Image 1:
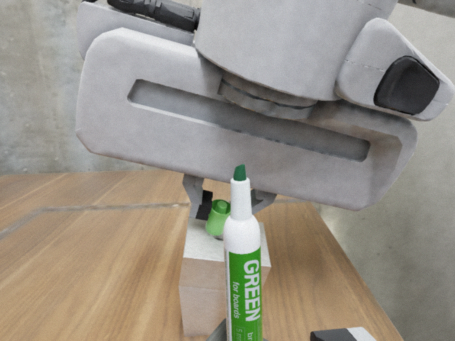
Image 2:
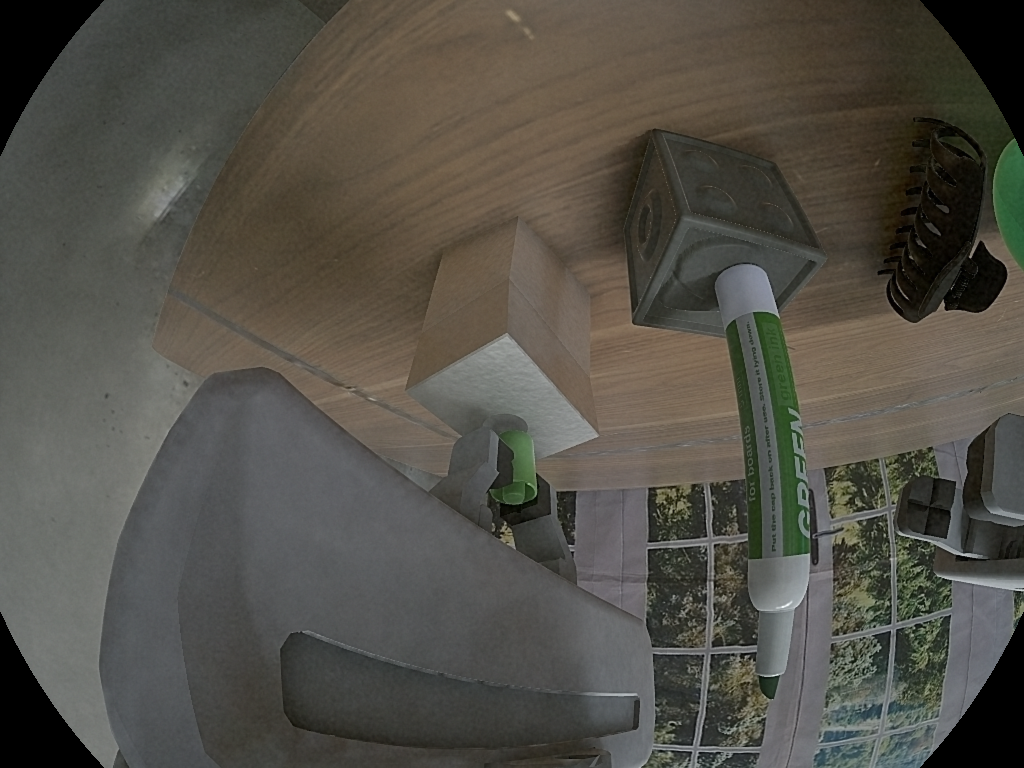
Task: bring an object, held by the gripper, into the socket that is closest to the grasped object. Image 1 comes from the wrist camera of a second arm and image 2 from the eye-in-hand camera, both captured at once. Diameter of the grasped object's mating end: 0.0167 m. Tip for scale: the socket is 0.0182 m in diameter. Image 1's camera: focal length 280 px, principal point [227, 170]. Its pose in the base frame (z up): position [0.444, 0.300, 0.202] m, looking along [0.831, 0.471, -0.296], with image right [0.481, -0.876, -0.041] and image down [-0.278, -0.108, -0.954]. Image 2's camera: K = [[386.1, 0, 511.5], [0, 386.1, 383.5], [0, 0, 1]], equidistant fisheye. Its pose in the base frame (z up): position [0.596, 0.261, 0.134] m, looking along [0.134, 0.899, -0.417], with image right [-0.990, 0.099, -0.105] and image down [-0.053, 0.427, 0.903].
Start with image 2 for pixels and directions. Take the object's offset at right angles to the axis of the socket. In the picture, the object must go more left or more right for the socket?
More left
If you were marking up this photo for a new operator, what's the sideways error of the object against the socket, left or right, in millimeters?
Right, 3.7 mm
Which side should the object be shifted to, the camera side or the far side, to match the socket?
The camera side, 4.5 mm.
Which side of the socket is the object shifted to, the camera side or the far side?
The far side, 4.5 mm.
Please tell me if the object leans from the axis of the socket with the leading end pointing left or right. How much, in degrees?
0°
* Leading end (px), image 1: [214, 228]
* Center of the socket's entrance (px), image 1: [221, 232]
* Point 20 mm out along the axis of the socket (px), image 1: [225, 214]
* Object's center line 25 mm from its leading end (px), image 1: [221, 205]
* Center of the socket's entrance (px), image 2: [505, 428]
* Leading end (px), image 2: [514, 442]
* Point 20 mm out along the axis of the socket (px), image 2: [503, 470]
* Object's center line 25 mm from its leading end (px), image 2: [513, 494]
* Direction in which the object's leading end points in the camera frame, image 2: [0.01, -0.67, 0.74]
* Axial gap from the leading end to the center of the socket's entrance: 0.38 cm
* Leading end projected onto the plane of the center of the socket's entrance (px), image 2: [514, 434]
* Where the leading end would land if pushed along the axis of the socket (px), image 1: [214, 231]
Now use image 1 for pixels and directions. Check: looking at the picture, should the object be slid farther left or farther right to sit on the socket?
Farther right
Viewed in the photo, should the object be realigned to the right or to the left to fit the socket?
Right
